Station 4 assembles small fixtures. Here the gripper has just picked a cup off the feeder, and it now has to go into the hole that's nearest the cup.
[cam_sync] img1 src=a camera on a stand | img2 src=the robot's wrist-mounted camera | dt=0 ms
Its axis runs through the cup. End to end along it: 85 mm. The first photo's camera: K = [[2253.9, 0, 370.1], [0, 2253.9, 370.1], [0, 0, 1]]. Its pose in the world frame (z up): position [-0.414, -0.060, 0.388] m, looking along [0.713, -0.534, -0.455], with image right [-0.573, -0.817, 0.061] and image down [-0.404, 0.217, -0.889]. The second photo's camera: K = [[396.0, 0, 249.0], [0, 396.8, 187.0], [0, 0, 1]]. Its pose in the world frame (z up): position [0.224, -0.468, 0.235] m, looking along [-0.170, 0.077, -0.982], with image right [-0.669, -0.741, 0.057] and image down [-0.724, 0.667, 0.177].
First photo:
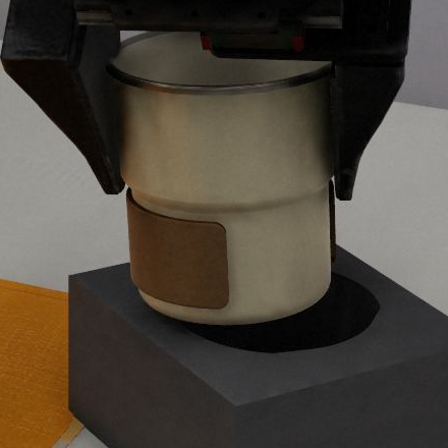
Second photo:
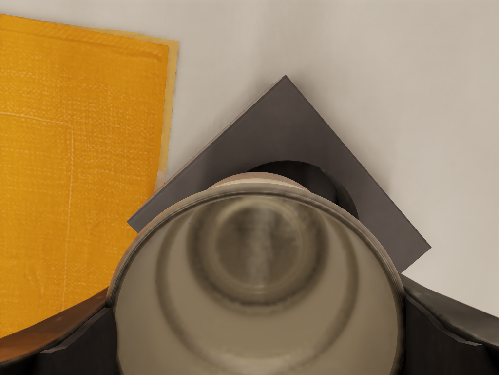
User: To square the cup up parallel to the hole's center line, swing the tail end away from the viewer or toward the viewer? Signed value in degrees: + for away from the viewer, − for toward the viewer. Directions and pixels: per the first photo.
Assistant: -3

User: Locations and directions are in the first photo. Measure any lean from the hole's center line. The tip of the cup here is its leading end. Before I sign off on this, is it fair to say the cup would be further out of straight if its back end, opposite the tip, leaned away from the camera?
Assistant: Yes

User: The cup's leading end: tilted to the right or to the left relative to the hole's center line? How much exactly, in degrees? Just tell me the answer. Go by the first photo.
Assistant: right, 4°

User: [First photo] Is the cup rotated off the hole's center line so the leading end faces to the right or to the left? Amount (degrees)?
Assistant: right, 4°

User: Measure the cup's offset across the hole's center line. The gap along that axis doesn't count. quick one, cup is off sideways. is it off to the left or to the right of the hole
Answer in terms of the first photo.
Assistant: to the left

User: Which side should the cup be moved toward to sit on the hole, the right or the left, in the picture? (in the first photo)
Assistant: right
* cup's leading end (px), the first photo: [234, 292]
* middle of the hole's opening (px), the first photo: [276, 306]
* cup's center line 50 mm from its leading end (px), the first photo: [229, 153]
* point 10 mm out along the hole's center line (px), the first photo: [277, 279]
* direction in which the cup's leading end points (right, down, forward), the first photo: [0.01, 0.91, 0.41]
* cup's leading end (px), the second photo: [256, 244]
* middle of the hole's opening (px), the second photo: [285, 235]
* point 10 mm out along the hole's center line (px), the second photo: [288, 242]
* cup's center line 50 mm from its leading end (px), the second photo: [256, 286]
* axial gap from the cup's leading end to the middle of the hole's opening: 4.7 mm
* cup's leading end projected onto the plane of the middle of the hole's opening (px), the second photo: [256, 241]
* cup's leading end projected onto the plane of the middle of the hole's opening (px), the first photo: [234, 305]
